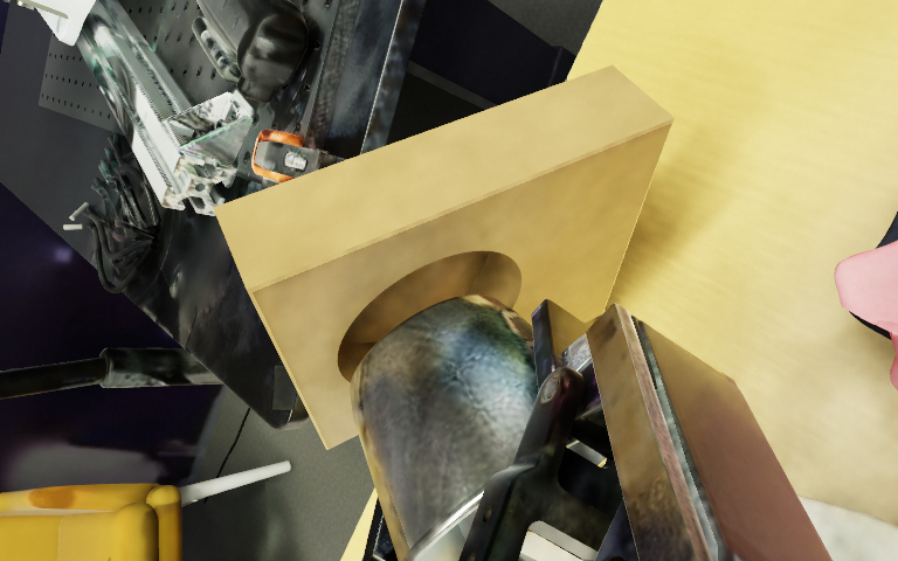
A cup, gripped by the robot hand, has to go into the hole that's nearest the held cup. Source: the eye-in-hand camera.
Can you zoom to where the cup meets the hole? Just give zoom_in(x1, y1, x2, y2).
zoom_in(240, 160, 610, 530)
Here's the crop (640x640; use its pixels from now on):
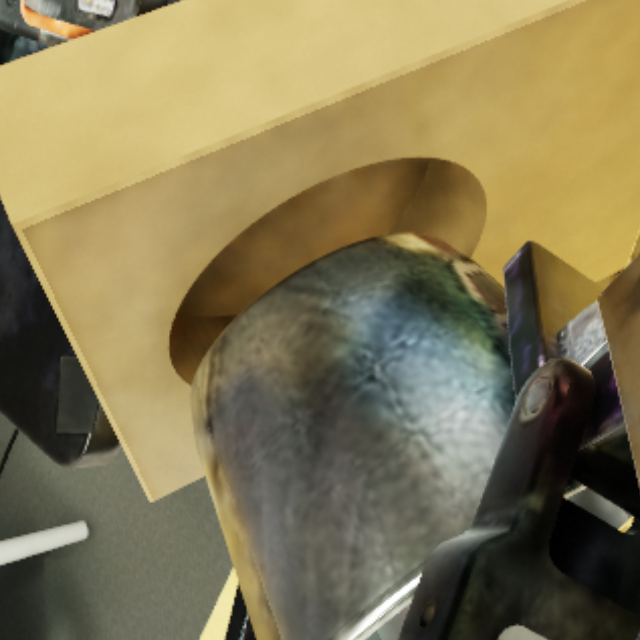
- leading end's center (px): (323, 329)
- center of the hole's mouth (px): (336, 286)
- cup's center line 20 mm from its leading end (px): (378, 415)
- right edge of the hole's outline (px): (486, 196)
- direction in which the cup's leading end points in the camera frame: [-0.51, -0.72, 0.48]
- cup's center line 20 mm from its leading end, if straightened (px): (373, 415)
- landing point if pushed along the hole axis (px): (310, 306)
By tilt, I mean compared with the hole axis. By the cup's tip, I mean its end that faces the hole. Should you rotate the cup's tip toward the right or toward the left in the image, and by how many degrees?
Toward the right, 2°
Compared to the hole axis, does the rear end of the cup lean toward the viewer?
no
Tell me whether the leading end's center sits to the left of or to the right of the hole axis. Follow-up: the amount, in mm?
6 mm left
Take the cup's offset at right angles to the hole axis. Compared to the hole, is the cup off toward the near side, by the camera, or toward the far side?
Toward the far side, 1 mm.
